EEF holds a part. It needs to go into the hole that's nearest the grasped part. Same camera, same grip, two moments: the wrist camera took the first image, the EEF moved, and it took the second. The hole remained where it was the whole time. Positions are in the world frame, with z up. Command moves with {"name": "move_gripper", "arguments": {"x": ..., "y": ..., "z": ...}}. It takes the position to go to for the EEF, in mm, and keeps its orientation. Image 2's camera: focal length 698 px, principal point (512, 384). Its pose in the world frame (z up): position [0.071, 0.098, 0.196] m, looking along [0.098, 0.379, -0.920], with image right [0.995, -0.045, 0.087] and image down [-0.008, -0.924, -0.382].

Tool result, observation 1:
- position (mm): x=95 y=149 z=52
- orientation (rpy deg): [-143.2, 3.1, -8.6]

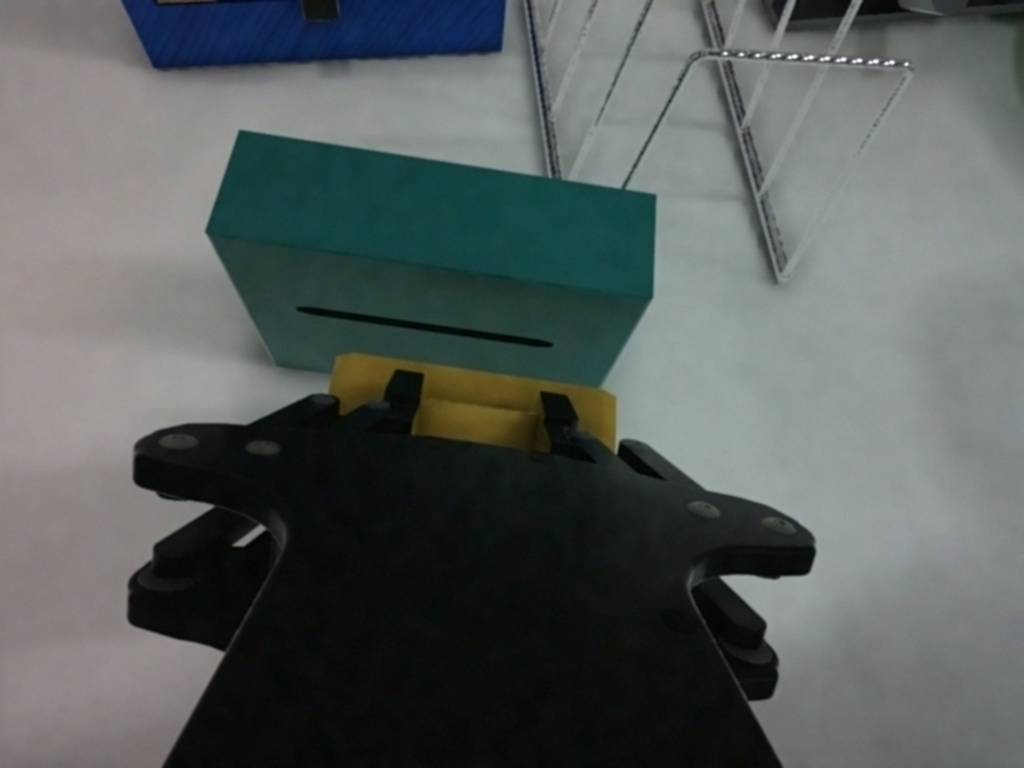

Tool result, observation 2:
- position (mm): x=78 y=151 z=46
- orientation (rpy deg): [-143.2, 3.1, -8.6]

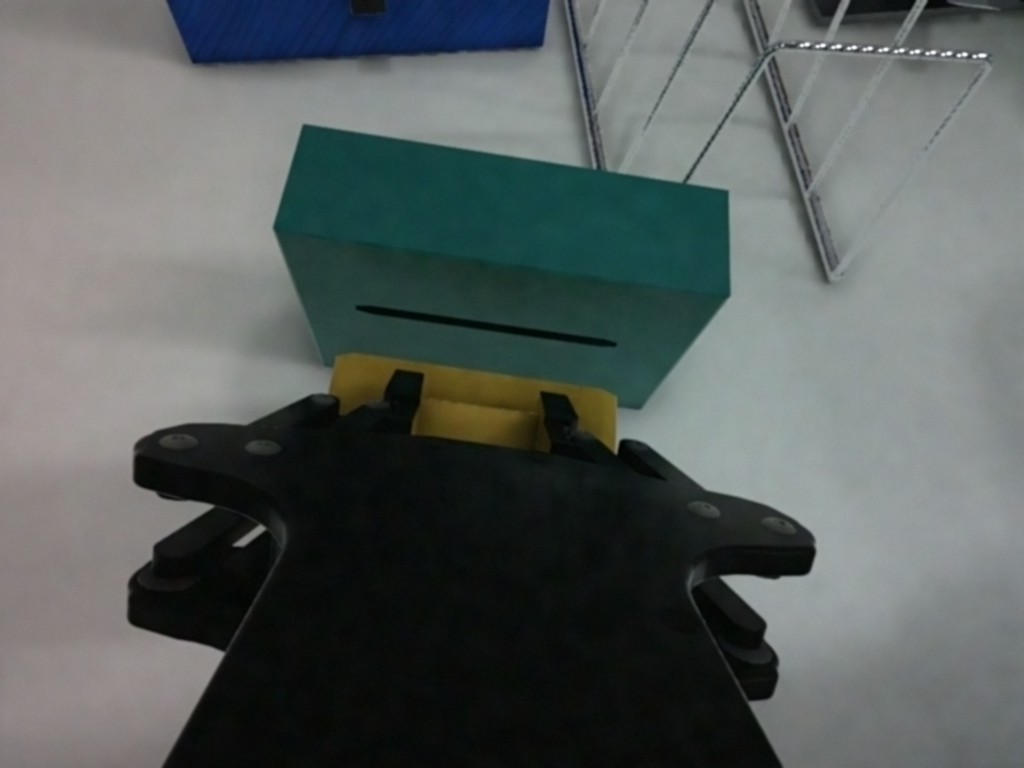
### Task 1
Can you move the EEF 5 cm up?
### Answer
{"name": "move_gripper", "arguments": {"x": 78, "y": 151, "z": 96}}

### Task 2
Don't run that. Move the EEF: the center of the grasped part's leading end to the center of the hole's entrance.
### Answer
{"name": "move_gripper", "arguments": {"x": 81, "y": 168, "z": 39}}

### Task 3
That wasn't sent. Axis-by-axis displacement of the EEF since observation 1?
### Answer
x=-17 y=2 z=-6
